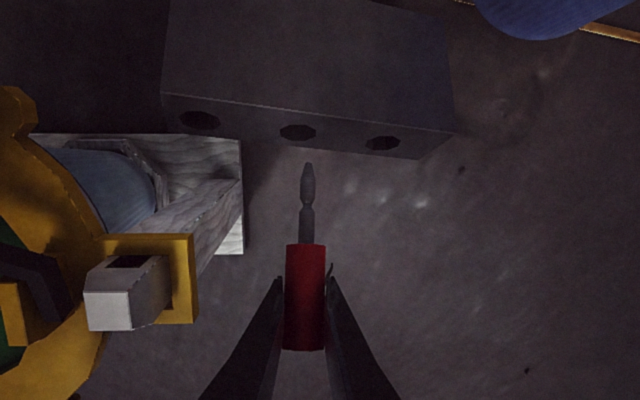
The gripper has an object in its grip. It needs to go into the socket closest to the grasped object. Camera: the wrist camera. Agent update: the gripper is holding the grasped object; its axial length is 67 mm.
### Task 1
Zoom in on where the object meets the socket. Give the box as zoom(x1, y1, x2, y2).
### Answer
zoom(160, 30, 440, 310)
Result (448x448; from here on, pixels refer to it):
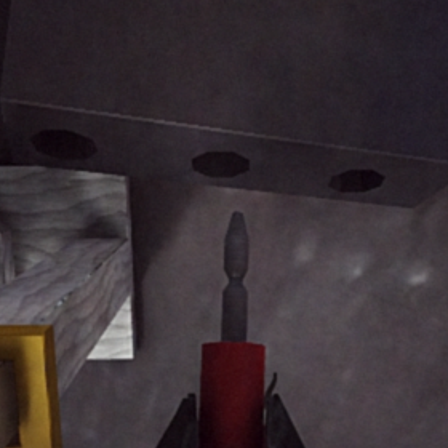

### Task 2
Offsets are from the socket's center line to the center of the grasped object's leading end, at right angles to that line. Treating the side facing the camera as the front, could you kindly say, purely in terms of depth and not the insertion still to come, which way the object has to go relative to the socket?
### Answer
Toward the back

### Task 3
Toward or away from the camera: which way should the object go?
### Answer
Away from the camera

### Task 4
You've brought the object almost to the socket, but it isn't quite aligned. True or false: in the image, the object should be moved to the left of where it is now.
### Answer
True

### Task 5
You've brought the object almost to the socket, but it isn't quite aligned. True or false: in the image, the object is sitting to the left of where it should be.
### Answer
False
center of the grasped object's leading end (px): (237, 212)
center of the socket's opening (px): (220, 165)
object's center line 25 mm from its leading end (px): (234, 314)
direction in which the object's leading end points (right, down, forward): [0.02, -0.97, 0.26]
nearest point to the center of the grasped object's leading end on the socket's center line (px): (220, 227)
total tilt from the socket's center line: 2°
